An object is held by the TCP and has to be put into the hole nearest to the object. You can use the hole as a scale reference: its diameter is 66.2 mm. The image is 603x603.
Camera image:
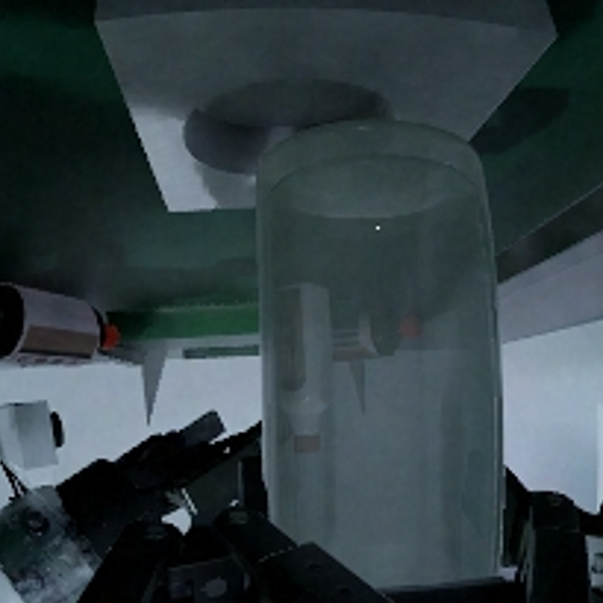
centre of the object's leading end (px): (367, 167)
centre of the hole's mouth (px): (291, 135)
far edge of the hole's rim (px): (300, 176)
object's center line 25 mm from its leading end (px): (373, 248)
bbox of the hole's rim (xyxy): [182, 79, 399, 176]
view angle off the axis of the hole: 63 degrees
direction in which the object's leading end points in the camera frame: [-0.03, -1.00, 0.02]
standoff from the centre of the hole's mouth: 14.6 mm
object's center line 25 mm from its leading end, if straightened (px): (375, 248)
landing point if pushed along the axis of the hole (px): (361, 124)
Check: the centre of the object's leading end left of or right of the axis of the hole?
right
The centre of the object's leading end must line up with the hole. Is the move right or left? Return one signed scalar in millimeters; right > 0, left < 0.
-21.8
